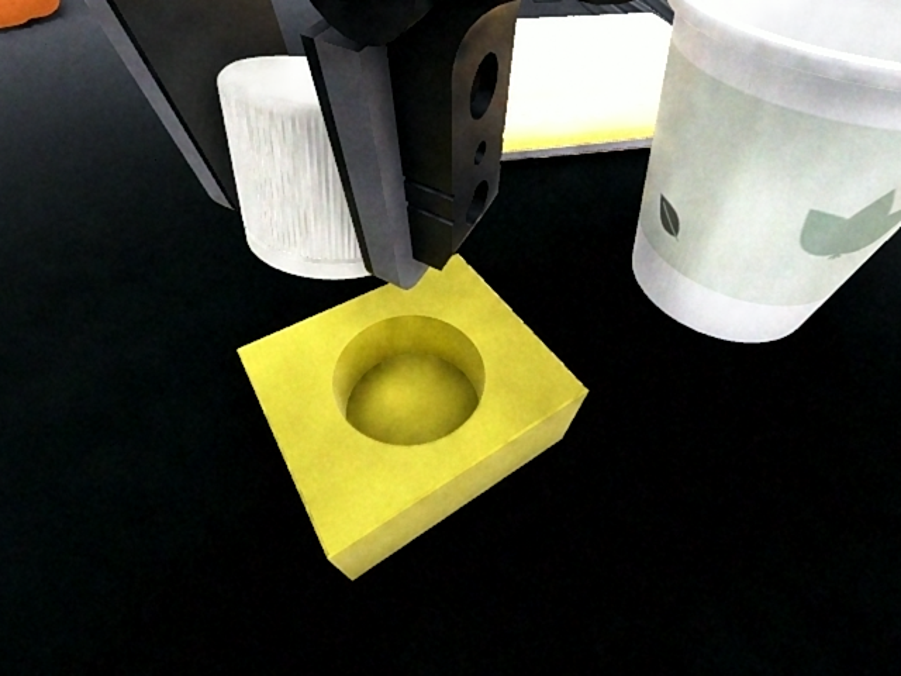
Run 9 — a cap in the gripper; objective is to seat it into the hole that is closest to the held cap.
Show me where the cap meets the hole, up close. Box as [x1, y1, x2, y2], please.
[160, 30, 600, 470]
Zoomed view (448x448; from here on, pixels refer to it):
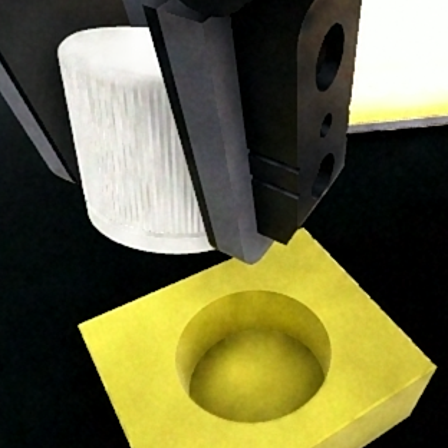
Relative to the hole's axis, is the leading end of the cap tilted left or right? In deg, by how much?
9.6° left
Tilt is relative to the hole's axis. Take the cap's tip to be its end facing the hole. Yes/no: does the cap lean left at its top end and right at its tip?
no
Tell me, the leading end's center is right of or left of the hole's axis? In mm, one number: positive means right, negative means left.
-9.5
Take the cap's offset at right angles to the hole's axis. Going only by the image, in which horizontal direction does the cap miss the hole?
Leftward
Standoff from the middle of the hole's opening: 22.4 mm
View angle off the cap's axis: 60.3°
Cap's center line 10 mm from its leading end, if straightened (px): (163, 159)
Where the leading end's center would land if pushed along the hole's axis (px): (195, 287)
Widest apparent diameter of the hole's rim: 156 px
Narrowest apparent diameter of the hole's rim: 132 px
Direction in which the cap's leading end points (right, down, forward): [-0.15, 0.73, 0.66]
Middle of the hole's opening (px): (254, 349)
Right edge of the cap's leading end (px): (254, 208)
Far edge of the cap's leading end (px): (170, 171)
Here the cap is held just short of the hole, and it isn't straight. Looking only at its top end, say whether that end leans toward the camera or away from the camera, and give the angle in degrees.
Away from the camera, 9.0°
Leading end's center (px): (175, 208)
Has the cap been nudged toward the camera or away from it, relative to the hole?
Away from it
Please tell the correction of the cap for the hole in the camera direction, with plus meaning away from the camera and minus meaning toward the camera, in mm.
-19.0 mm
